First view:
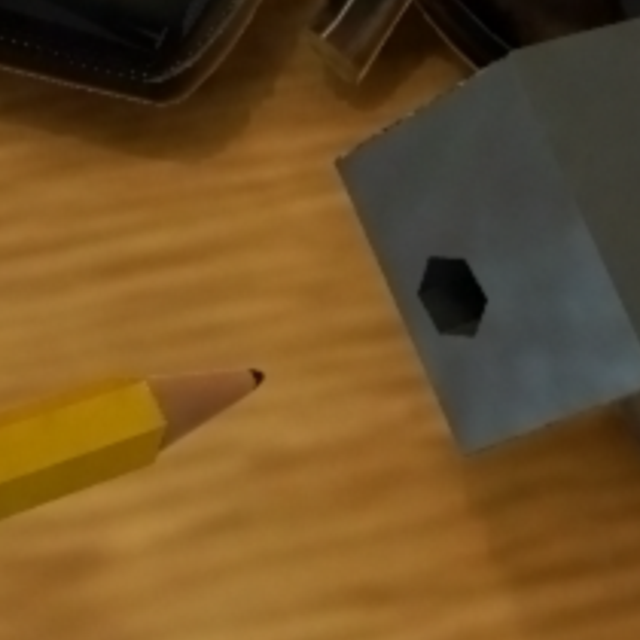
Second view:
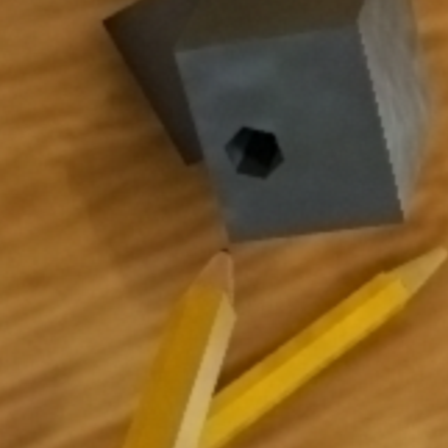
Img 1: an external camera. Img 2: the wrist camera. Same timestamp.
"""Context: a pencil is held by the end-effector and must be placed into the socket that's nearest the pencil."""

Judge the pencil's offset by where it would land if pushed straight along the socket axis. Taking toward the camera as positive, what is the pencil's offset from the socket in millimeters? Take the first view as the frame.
1.4 mm
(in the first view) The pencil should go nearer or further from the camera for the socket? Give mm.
Further, 1.4 mm.
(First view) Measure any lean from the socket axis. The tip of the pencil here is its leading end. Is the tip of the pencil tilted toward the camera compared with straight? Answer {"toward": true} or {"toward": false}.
{"toward": false}
